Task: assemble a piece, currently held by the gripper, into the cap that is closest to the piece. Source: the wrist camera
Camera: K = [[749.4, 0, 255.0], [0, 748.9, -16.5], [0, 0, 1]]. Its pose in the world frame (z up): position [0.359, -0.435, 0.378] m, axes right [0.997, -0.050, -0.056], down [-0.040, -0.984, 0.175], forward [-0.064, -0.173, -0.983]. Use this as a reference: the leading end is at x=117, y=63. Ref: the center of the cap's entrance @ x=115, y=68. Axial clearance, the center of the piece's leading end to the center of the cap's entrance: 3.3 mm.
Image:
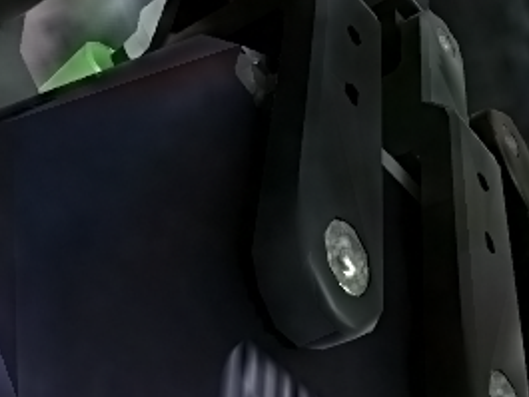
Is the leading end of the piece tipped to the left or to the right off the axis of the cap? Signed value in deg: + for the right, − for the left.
-9

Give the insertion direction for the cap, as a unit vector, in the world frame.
[-0.73, -0.68, 0.00]

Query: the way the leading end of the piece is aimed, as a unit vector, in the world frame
[-0.81, -0.56, -0.15]

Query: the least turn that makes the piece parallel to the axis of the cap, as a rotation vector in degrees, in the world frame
[-6, 6, 8]

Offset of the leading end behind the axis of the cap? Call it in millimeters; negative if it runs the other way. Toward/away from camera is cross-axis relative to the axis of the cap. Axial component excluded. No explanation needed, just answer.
-5.1

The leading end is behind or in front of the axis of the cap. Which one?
in front

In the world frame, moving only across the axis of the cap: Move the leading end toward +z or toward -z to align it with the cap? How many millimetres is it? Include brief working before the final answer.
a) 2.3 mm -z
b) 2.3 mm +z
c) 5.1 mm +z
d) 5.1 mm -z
Move to the right ≈ 0.5 mm, along [0.68, -0.73, 0.03]
Move away from the viewer ≈ 5.1 mm, along [0.02, -0.02, -1.00]
z: 0.5 × 0.03 + 5.1 × -1.0 = -5.1 mm
So: d
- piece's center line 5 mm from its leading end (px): x=134, y=50
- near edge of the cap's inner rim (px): x=107, y=76
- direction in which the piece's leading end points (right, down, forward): [-0.78, 0.56, 0.29]
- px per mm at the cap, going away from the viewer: 1.7
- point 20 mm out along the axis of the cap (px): x=175, y=7
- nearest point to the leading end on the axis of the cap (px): x=125, y=58
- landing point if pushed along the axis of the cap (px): x=107, y=73
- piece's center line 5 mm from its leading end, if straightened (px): x=132, y=47
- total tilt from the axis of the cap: 12°
